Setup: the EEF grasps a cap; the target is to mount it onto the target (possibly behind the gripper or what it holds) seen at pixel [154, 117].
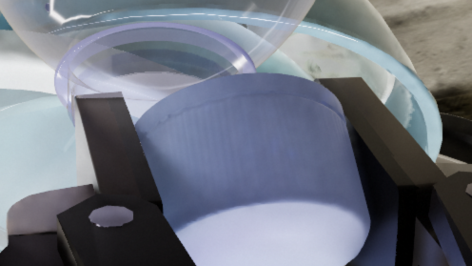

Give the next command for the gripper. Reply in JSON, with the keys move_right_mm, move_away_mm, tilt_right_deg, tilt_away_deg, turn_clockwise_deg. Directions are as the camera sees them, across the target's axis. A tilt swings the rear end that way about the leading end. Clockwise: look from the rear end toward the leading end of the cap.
{"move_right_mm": -11.4, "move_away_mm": 5.1, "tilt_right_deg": -7, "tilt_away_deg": 0, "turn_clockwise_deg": 0}
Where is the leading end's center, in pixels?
(234, 132)
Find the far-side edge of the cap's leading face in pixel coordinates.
(233, 182)
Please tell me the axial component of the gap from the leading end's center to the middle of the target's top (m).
0.006 m
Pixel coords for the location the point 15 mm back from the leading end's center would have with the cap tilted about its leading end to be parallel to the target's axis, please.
(241, 229)
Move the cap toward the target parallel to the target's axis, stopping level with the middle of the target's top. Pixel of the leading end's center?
(232, 97)
